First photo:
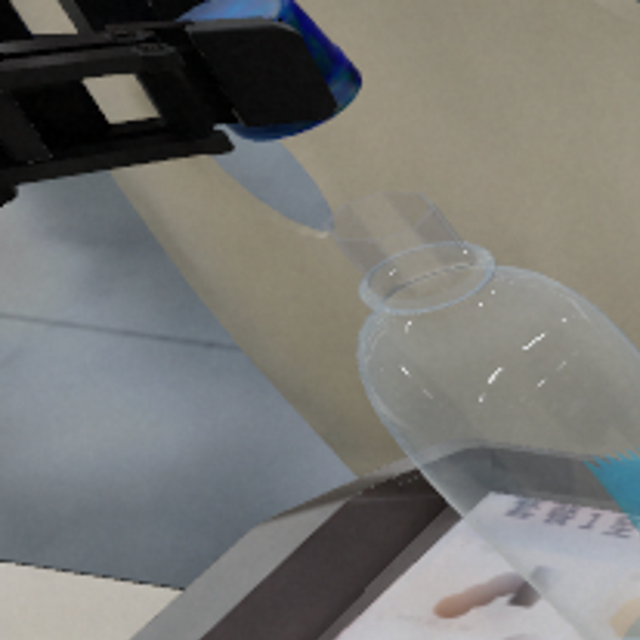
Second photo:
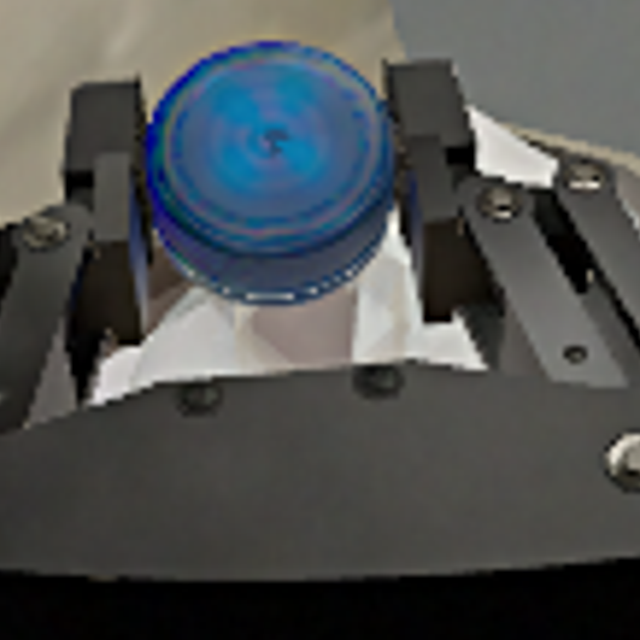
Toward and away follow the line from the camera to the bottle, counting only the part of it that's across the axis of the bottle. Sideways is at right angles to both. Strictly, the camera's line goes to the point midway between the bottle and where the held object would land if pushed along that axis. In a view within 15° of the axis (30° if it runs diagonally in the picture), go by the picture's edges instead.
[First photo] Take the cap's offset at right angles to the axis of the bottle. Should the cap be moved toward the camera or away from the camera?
toward the camera

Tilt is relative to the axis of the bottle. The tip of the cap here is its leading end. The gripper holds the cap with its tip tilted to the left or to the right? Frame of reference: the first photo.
The tip is tilted to the right.

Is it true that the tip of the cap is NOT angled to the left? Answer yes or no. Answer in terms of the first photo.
yes
